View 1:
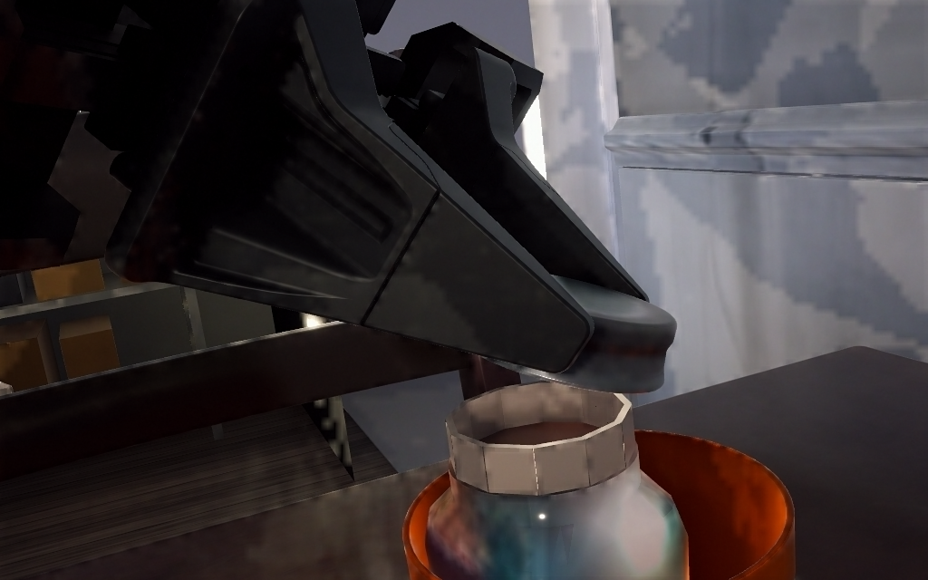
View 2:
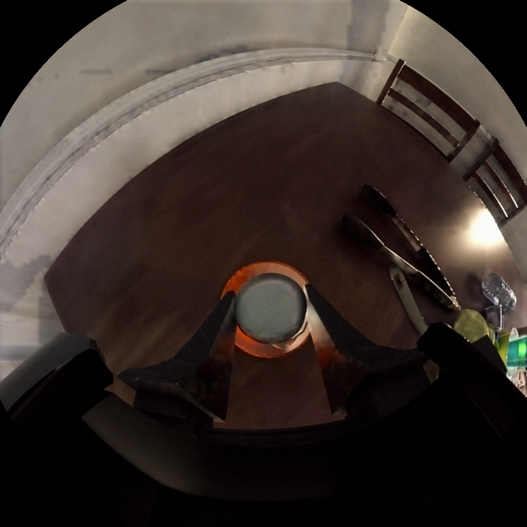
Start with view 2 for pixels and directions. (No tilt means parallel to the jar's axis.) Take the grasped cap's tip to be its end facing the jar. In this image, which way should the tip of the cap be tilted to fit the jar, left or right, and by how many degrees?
Left, 9.8 degrees
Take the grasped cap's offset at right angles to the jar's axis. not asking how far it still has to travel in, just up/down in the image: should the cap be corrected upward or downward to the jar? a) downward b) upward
a
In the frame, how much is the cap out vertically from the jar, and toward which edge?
1.8 mm, toward the top edge
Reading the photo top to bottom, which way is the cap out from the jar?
Toward the top
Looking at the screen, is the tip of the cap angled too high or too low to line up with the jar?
Too low
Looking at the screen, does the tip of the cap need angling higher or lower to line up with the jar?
Higher
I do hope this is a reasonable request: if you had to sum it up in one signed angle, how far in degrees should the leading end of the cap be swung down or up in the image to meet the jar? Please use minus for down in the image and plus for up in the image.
+16.6°
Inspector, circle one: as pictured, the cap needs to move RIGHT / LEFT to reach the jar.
Right
